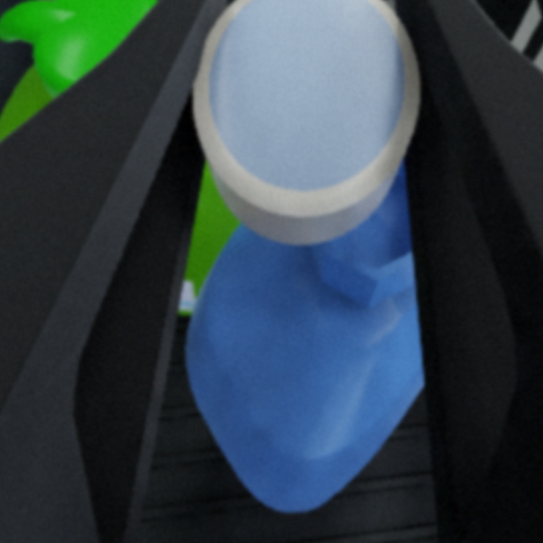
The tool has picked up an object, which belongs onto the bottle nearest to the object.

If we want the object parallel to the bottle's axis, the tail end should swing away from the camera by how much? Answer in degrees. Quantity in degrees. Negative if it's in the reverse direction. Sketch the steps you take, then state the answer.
If it were straight, the object would be seen about 20° from end-on
It's seen about 15° from end-on
Its tail end leans 20 - 15 = 5° toward the camera, so its bottom points away from the camera
Answer: 5
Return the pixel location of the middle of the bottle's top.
[376, 191]
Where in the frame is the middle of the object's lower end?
[306, 124]
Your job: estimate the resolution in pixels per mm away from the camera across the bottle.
6.7
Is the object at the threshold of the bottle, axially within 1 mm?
No
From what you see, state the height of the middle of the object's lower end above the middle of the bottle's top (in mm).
24.9 mm
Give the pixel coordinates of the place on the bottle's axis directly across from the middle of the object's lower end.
[390, 135]
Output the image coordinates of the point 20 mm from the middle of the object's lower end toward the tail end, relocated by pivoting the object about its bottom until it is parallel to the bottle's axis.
[310, 63]
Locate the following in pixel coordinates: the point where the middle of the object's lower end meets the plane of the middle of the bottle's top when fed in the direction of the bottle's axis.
[303, 182]
